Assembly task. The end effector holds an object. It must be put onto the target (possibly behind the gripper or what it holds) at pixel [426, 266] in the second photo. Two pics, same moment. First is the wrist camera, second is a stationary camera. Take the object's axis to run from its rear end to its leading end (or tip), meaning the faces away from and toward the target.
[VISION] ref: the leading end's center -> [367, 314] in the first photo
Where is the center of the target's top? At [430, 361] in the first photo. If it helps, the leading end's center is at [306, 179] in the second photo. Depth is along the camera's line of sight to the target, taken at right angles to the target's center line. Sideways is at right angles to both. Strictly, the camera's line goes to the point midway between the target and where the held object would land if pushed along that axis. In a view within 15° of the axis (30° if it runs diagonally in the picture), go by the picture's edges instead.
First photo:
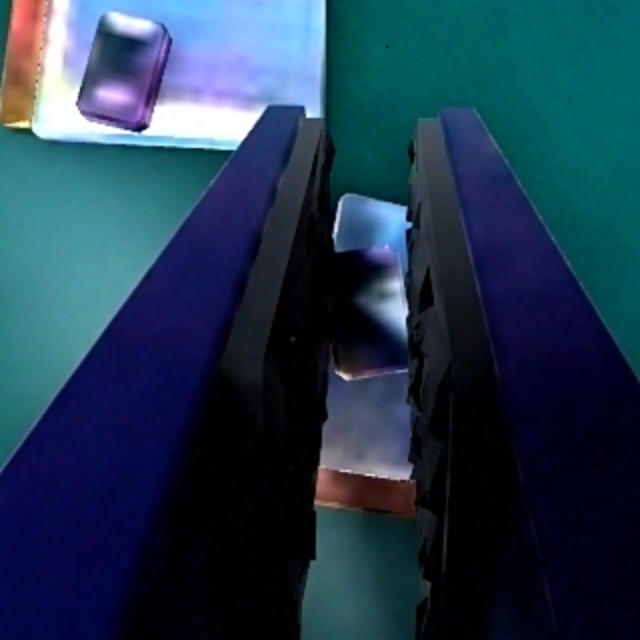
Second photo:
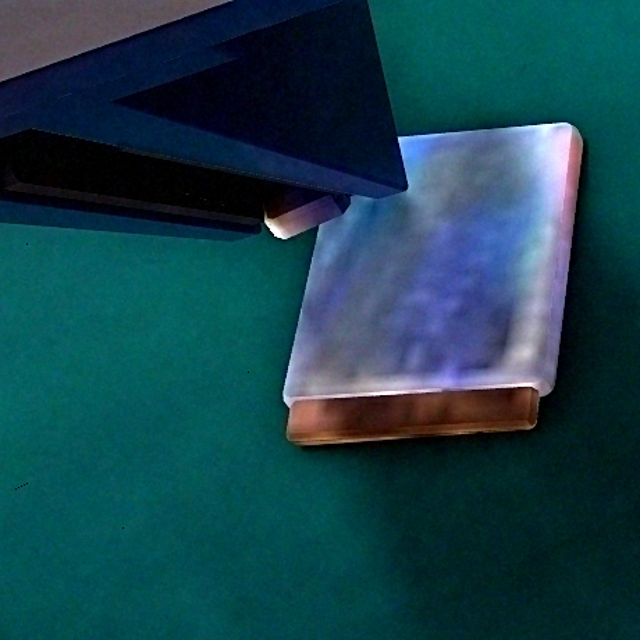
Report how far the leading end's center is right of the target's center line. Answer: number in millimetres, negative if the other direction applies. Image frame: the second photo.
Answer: -5.5
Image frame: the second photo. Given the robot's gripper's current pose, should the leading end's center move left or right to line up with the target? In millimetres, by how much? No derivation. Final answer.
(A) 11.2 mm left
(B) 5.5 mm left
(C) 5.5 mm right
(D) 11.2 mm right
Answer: C
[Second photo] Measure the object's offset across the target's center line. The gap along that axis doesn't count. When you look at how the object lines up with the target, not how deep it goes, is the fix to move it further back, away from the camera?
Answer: No
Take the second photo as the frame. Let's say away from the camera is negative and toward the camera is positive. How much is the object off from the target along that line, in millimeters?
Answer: -7.3 mm
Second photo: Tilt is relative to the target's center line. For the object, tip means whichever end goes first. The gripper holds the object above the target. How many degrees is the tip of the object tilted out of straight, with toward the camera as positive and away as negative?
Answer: +3°
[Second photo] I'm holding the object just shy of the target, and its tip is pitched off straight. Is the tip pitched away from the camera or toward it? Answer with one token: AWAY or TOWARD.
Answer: TOWARD
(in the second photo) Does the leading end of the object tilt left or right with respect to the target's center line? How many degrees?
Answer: right, 1 degree
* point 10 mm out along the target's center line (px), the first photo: [439, 355]
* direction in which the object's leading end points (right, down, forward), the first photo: [-0.02, 0.14, 0.99]
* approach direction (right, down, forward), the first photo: [-0.07, 0.11, 0.99]
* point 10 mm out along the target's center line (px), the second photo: [391, 211]
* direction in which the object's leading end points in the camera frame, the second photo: [0.43, 0.47, 0.77]
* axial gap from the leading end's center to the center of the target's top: 13.2 mm
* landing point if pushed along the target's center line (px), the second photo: [355, 252]
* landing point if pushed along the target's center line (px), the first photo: [364, 326]
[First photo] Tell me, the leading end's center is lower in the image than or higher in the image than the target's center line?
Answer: higher
